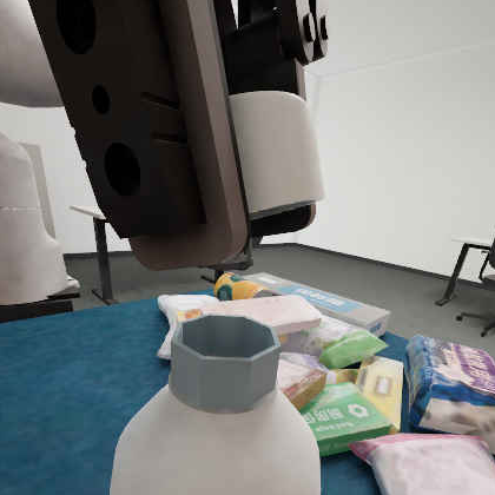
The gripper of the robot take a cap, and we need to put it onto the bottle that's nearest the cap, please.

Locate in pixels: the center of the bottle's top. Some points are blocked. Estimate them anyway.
(227, 333)
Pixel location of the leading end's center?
(246, 218)
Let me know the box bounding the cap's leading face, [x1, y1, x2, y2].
[168, 197, 325, 236]
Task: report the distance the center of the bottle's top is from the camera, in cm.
8.1 cm
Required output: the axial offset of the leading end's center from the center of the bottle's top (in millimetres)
30.2
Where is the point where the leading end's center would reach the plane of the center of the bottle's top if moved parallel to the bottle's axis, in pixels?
(236, 335)
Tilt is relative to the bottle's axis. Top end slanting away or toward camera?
away
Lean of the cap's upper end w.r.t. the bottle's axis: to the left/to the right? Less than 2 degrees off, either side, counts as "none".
Left
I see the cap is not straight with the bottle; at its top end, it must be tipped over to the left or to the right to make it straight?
It must be tipped to the right.
